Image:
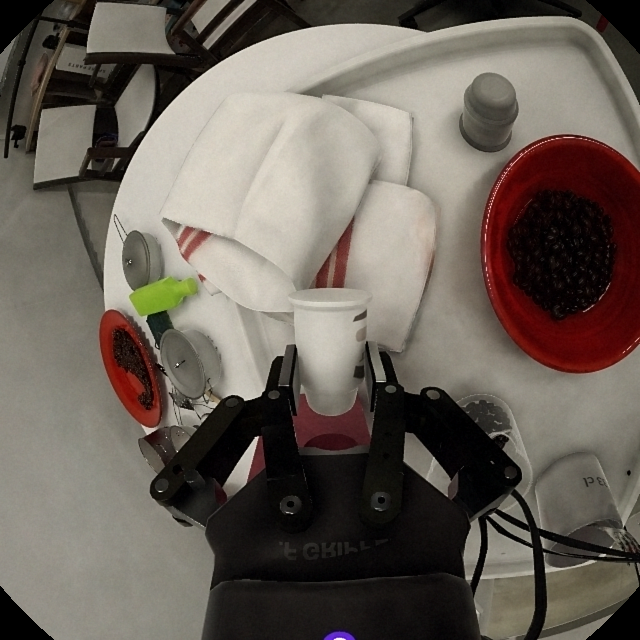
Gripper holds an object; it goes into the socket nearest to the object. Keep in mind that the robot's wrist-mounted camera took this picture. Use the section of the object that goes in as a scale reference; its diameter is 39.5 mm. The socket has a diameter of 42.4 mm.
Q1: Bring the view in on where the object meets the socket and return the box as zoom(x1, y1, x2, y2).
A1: zoom(140, 220, 470, 550)
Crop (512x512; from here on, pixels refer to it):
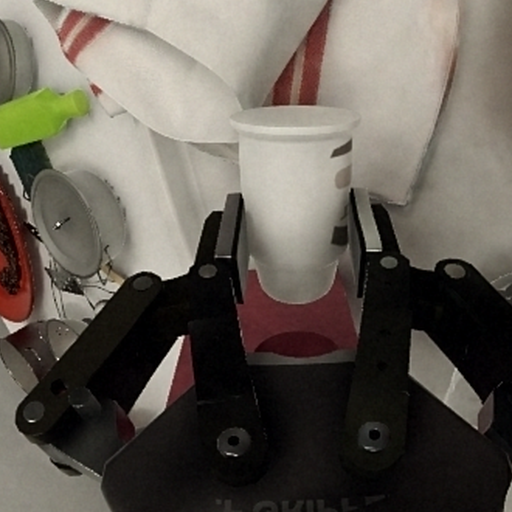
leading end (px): (296,290)
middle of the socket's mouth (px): (296,357)
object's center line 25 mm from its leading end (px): (296,234)
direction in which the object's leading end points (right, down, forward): [0.02, 0.97, 0.25]
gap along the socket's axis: 4.46 cm
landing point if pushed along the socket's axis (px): (299,371)
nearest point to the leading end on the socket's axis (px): (294,277)
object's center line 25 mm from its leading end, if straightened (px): (294,234)
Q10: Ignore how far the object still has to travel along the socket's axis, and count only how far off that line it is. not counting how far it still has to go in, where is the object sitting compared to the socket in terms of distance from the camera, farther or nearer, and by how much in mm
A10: nearer, 10.6 mm
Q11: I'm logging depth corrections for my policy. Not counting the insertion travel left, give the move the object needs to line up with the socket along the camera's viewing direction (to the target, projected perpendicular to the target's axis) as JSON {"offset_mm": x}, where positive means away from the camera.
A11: {"offset_mm": 10.6}
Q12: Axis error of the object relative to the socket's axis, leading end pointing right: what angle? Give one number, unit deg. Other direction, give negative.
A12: -1
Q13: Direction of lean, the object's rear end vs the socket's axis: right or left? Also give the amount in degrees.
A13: 1° right
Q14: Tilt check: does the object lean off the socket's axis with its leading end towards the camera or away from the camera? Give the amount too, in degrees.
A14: 0°
